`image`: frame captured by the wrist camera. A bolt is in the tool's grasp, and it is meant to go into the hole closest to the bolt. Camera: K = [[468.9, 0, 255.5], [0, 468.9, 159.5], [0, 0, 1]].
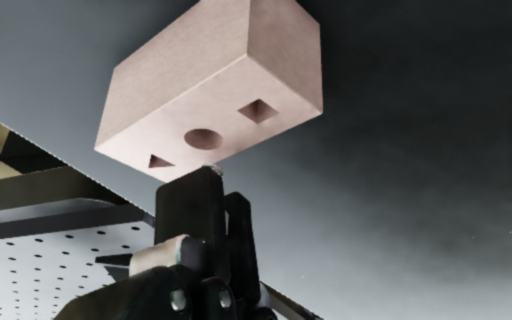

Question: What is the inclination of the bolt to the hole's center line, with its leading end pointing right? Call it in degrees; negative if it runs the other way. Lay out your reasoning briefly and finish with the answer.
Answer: Leading end at (212, 168)
10 mm back along its center line: (210, 194)
If it were straight, that would be at (210, 195)
The difference has a component of 0.3 px right
At about 3.08 px/mm, that's 0.3 / 3.08 = 0.1 mm
Its rear end leans asin(0.1 / 10) = 1° that way, so its leading end points left
Answer: -1

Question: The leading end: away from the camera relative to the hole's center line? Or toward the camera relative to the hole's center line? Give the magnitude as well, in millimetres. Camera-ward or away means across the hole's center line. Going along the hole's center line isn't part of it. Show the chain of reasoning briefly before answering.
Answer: Leading end at (212, 168), hole at (203, 139)
Gap along the axis ≈ 7.1 mm
Pushed straight in, it lands at (214, 150)
Its miss has a component of 9.7 px away from the camera
Scale that way ≈ 1.55 px/mm
Offset = 9.7 / 1.55 = 6.3 mm
Answer: Away, 6.3 mm
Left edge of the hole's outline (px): (183, 137)
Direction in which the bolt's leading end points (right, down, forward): [0.02, -0.84, 0.55]
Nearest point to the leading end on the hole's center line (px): (201, 158)
